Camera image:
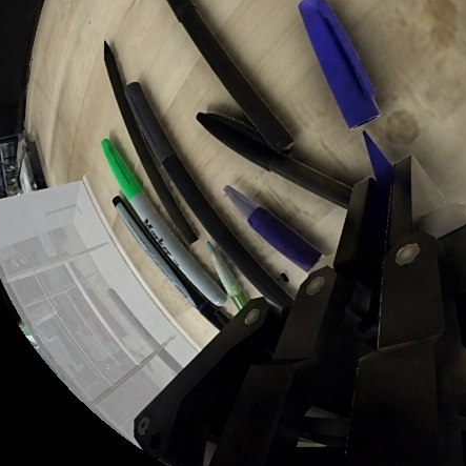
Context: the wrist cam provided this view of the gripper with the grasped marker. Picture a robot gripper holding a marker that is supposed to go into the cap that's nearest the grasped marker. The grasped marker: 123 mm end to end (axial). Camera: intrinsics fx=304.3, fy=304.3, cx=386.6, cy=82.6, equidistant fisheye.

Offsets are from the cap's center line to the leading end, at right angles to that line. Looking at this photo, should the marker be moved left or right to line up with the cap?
It should be moved right.
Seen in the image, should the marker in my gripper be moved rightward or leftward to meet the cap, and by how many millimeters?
Rightward, 2 mm
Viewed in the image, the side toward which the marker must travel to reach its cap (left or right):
Right
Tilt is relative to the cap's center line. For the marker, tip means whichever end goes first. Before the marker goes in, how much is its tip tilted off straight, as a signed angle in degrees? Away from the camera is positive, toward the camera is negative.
+12°
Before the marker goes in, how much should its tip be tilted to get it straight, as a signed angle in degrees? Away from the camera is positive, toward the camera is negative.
-12°
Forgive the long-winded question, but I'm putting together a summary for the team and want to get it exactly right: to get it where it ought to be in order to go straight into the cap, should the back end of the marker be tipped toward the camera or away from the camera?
Away
